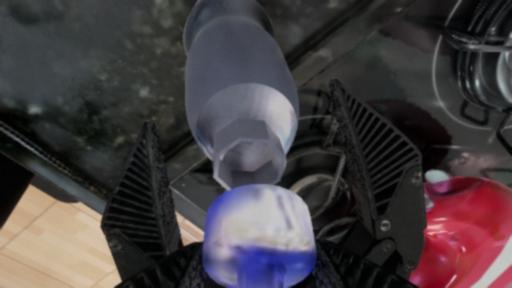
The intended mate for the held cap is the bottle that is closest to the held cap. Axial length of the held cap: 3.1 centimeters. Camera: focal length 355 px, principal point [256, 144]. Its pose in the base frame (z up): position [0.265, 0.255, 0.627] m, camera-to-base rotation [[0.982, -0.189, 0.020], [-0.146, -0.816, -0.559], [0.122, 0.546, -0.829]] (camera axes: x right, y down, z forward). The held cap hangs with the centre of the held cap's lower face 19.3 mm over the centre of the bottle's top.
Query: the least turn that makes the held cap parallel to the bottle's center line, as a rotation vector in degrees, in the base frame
[-5, 6, 0]
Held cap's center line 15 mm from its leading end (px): [259, 265]
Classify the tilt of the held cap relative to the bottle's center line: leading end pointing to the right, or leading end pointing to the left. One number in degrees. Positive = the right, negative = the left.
6
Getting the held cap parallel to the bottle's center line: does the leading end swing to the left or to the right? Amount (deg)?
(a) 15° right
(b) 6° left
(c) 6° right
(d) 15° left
b
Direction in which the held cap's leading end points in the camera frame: [-0.02, -0.63, 0.77]
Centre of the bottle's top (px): [249, 168]
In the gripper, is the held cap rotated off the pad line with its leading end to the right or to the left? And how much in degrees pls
0°
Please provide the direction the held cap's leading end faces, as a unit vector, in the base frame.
[0.11, 0.09, -0.99]
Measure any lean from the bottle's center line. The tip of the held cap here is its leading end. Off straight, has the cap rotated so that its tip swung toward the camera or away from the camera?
Toward the camera
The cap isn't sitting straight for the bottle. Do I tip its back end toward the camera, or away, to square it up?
Toward
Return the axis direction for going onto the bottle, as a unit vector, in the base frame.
[0.00, 0.00, -1.00]
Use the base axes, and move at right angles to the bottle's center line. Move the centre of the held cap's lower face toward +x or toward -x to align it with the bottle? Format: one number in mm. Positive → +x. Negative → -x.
0.3
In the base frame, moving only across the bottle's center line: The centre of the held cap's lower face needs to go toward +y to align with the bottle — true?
Yes
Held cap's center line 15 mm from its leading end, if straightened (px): [265, 261]
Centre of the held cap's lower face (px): [258, 218]
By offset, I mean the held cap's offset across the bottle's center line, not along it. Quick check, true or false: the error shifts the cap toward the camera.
False
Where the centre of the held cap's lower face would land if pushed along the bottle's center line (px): [250, 177]
